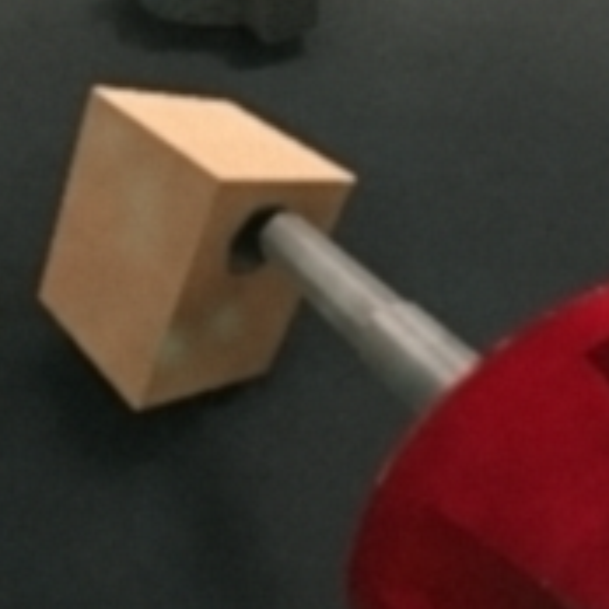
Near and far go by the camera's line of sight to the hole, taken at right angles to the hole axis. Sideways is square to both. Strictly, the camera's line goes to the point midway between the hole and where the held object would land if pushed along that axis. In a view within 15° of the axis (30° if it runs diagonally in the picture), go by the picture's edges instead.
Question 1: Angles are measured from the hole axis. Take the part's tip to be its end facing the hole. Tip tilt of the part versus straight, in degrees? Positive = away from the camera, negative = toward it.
+20°
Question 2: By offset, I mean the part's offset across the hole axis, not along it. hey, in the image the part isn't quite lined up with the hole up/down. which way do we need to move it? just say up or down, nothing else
down
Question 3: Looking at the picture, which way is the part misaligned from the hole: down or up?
Up
